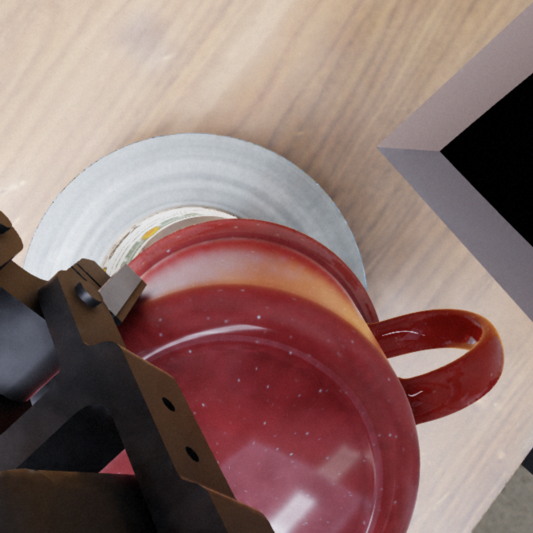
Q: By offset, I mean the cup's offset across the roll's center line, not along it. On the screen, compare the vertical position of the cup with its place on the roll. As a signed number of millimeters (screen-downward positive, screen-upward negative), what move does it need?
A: -15.4 mm

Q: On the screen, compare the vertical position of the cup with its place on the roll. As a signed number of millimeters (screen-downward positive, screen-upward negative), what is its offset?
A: +15.4 mm

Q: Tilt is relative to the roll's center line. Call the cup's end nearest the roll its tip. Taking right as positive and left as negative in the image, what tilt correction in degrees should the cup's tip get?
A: 4°

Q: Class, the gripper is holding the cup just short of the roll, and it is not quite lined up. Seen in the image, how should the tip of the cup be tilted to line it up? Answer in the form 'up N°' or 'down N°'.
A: down 10°

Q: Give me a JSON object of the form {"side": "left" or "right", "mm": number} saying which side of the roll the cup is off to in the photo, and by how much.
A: {"side": "right", "mm": 25.0}

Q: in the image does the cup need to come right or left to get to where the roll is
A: left

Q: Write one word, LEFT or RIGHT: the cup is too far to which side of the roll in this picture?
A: RIGHT
